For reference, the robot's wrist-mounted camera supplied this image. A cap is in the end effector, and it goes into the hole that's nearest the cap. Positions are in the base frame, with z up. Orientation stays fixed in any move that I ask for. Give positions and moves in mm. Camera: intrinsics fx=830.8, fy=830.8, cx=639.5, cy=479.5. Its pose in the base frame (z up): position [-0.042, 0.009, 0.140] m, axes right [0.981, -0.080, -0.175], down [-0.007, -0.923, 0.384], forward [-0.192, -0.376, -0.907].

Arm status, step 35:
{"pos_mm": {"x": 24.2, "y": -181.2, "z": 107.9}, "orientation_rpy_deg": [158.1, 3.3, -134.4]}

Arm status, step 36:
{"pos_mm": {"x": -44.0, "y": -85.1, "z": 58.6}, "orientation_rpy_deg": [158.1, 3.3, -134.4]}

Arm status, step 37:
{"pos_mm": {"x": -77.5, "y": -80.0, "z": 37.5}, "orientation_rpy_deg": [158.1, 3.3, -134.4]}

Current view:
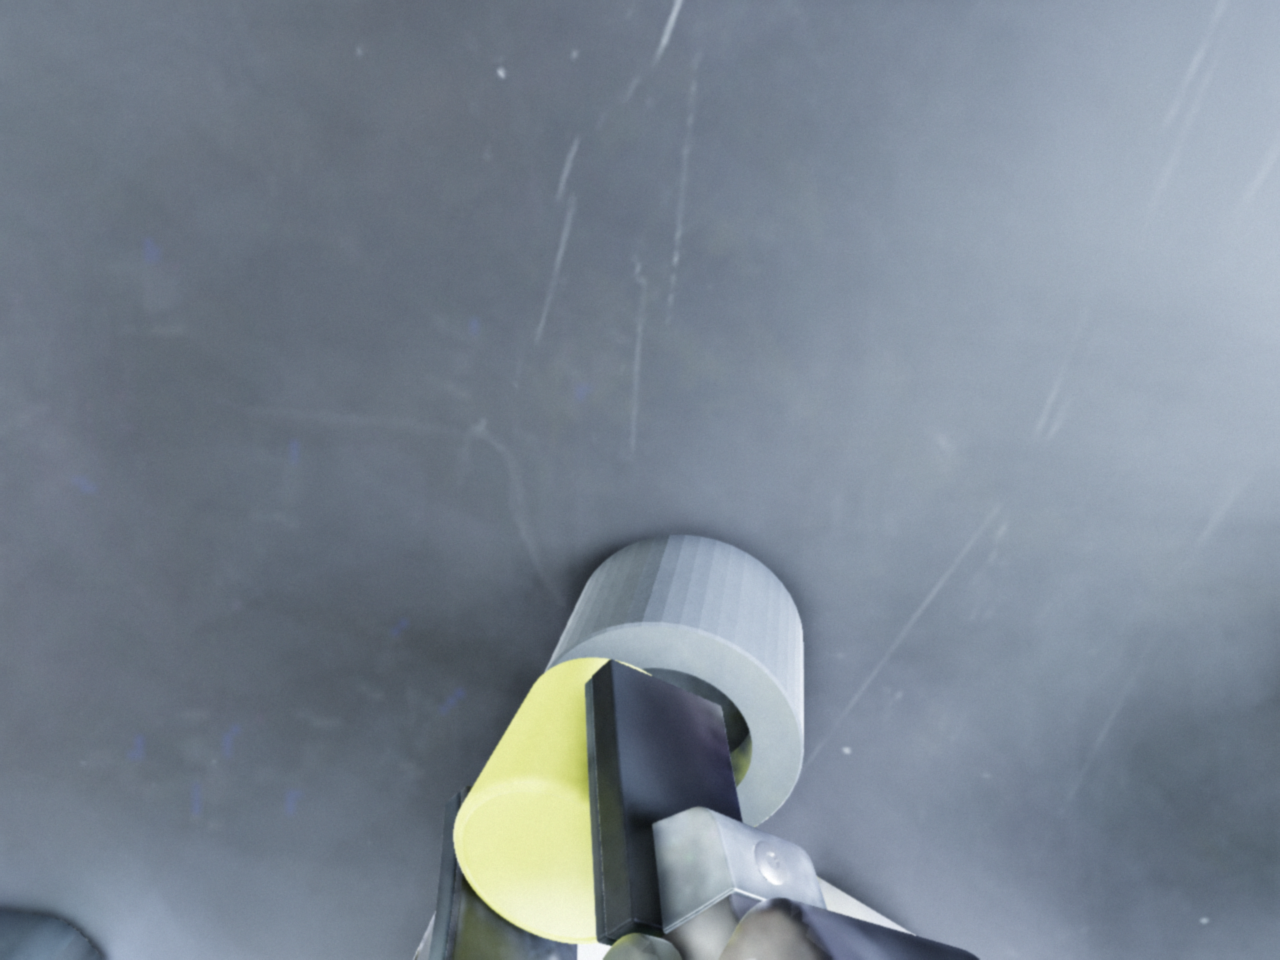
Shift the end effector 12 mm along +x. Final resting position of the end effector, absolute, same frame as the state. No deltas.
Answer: {"x": -65.5, "y": -80.0, "z": 37.5}
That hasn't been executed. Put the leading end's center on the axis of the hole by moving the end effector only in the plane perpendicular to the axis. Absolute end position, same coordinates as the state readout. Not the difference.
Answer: {"x": -69.7, "y": -87.6, "z": 37.5}
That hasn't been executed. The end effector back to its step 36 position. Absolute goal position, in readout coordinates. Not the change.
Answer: {"x": -44.0, "y": -85.1, "z": 58.6}
